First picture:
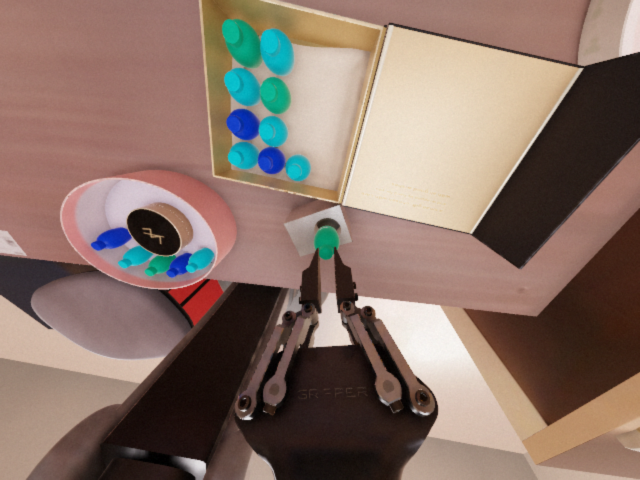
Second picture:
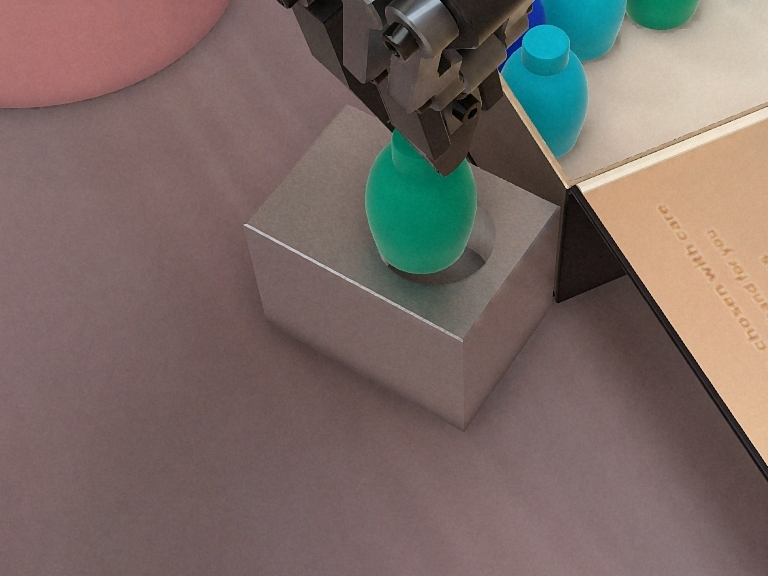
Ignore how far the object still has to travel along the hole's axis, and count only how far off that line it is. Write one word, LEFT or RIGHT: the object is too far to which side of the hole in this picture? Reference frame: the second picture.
LEFT
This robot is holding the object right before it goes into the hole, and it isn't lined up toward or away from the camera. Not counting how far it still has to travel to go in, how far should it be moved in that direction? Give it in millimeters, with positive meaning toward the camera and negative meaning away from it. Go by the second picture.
-2.1 mm
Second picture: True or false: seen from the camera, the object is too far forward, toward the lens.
True
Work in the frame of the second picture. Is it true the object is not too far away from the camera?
Yes
